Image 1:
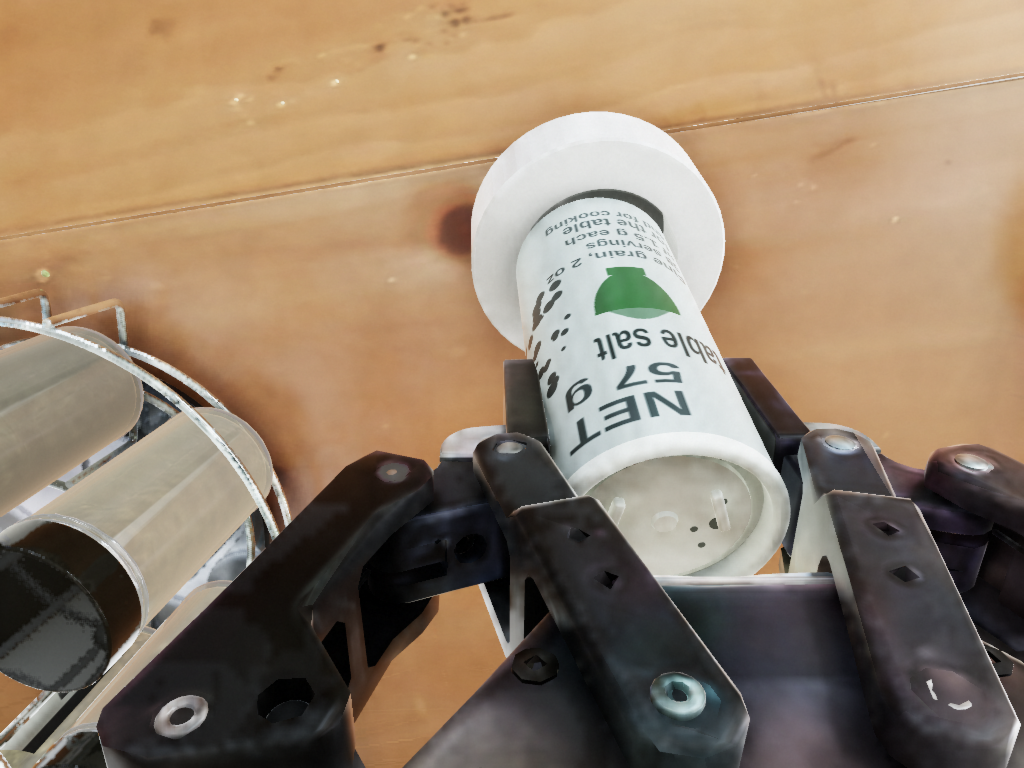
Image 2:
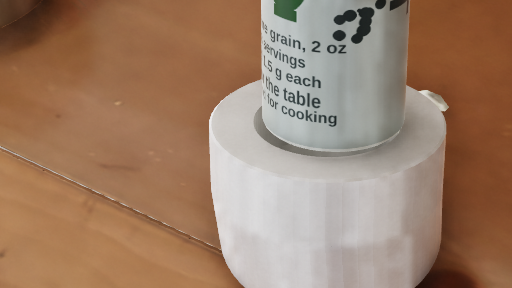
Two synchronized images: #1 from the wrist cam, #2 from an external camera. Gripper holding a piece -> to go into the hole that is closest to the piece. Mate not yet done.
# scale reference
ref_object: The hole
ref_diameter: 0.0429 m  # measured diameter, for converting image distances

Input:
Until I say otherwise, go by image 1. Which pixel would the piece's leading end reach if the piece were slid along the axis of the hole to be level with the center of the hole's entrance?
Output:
(591, 265)

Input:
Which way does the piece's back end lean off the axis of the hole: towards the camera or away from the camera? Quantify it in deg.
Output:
0 degrees

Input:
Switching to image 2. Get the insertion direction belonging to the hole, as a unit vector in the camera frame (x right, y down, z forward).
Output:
[0.01, 0.88, 0.48]

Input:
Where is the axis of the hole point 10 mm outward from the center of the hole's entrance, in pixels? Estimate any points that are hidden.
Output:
(327, 89)

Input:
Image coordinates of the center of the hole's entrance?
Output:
(327, 120)

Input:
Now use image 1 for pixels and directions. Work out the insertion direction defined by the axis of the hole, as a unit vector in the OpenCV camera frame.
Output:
[-0.05, -0.59, 0.80]

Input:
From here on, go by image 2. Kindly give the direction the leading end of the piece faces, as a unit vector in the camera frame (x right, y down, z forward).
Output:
[0.01, 0.88, 0.48]

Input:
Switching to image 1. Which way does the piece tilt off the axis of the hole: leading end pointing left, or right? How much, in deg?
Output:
0 degrees

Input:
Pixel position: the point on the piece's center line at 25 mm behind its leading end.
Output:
(605, 316)

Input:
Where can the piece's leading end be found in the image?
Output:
(591, 267)

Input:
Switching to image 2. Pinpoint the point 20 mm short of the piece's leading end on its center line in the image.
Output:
(334, 56)

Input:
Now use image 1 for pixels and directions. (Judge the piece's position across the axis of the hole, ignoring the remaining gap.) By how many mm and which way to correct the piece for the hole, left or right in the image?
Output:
2.0 mm right

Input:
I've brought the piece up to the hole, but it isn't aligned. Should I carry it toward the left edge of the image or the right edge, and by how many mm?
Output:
The right edge, 2.0 mm

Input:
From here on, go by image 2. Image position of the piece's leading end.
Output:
(333, 119)

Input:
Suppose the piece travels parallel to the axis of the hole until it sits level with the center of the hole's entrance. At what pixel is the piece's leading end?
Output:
(333, 122)

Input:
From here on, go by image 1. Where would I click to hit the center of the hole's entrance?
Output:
(598, 264)

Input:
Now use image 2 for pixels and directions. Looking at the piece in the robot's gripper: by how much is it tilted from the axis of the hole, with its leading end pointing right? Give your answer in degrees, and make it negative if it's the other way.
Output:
0

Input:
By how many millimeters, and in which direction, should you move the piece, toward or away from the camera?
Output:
1.0 mm away from the camera

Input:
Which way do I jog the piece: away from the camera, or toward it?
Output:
away
